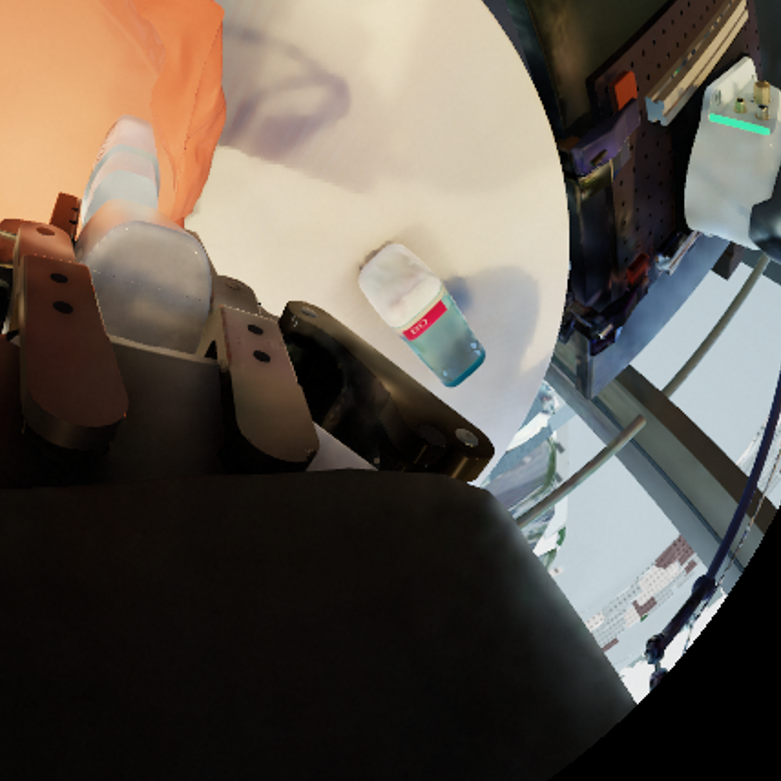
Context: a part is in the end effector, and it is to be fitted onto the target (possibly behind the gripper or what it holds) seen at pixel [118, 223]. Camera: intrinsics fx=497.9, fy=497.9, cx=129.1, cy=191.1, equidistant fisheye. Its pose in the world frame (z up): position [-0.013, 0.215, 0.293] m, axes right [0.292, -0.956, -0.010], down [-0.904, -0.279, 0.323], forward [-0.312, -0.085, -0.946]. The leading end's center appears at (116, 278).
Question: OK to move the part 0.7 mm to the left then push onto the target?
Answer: Not yet. Tilt the part's back end 5° to the left and 14° away from the viewer, pivoting on its leading end. Then make that move, and guide it straight on.
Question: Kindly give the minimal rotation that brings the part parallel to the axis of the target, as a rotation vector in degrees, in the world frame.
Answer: [-2, -15, 0]
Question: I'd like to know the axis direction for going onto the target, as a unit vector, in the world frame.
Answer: [0.00, 0.00, -1.00]
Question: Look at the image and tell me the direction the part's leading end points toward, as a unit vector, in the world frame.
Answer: [-0.26, 0.03, -0.96]
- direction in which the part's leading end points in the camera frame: [-0.10, -0.08, 0.99]
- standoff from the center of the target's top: 40.2 mm
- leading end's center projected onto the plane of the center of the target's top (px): (120, 224)
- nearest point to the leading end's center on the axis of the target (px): (114, 277)
